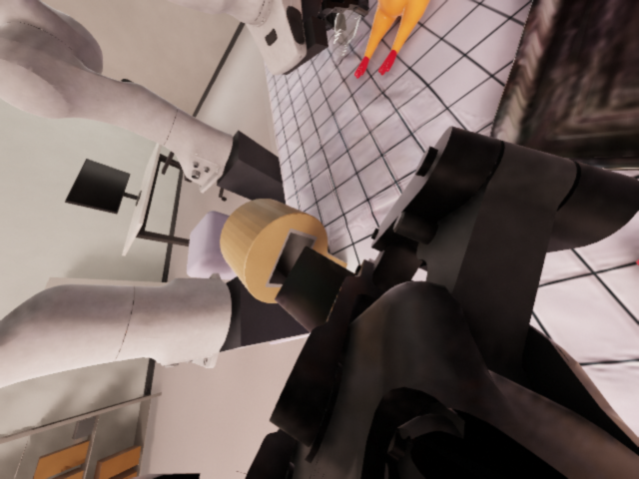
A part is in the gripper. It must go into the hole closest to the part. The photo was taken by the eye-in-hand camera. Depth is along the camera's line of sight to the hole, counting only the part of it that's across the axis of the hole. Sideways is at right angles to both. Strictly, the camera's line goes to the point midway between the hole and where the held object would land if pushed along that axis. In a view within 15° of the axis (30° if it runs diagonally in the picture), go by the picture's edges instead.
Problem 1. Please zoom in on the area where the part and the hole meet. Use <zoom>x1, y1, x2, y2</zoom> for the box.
<zoom>200, 180, 350, 330</zoom>
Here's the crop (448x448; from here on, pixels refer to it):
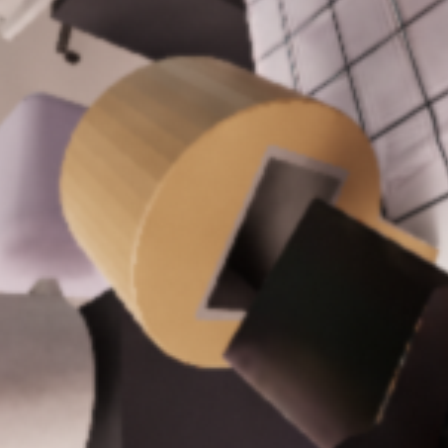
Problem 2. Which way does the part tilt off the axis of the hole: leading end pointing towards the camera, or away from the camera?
towards
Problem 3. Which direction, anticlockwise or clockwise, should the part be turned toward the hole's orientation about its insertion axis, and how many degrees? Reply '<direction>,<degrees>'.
anticlockwise,10.2
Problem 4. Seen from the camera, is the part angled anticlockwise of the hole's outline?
No
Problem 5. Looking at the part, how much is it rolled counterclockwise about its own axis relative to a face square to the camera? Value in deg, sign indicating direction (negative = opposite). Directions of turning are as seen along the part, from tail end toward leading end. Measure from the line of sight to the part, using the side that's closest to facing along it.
+9.6
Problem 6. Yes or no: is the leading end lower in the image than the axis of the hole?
yes
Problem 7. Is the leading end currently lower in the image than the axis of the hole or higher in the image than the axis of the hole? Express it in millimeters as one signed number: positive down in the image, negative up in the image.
+6.1
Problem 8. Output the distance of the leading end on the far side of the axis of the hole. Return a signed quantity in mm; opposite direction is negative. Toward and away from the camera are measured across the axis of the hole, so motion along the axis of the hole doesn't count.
-3.1
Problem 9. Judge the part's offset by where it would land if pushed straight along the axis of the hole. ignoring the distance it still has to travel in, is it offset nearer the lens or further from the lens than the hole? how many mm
nearer the lens, 3.1 mm
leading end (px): (298, 284)
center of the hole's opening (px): (276, 240)
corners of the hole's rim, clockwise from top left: (270, 155), (341, 179), (281, 313), (204, 308)
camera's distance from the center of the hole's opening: 18.0 cm
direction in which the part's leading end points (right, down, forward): [-0.72, -0.36, 0.59]
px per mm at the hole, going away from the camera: 2.3
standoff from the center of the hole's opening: 21.2 mm
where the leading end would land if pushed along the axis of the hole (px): (258, 251)
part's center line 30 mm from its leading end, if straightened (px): (370, 342)
